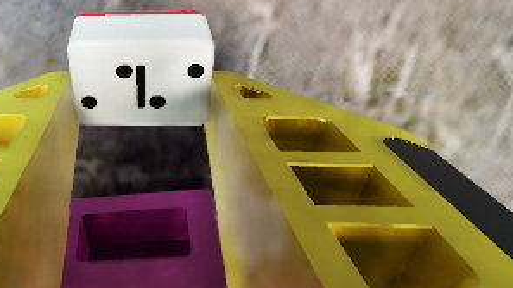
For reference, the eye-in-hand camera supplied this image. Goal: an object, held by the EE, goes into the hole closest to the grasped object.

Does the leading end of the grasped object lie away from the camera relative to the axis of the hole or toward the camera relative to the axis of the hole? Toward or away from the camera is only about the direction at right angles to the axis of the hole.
toward
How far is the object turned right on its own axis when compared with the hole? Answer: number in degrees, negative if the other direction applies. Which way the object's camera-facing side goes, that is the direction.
0
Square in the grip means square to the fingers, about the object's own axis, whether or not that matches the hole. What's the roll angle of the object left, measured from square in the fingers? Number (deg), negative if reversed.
0
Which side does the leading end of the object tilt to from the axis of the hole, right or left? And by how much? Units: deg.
left, 6 degrees
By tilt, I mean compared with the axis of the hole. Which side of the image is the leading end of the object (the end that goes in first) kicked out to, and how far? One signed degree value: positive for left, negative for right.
6°
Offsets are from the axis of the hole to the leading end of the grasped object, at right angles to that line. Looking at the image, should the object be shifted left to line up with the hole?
Yes
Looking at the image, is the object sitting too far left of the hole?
No
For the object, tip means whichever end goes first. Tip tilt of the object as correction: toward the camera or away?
As correction, the tip should be tilted 4° toward the camera.
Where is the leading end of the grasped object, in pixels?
(141, 106)
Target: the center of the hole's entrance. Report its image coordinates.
(132, 233)
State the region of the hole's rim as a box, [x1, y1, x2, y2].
[74, 206, 191, 262]
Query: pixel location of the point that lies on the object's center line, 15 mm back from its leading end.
(140, 51)
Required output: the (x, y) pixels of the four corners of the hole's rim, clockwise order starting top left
(81, 214), (185, 206), (191, 255), (74, 262)
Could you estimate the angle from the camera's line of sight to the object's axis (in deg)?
49 degrees
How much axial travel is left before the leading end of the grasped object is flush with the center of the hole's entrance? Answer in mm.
41.2 mm
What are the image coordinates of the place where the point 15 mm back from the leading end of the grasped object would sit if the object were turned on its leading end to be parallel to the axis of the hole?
(132, 50)
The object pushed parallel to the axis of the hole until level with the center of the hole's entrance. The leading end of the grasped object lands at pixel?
(162, 231)
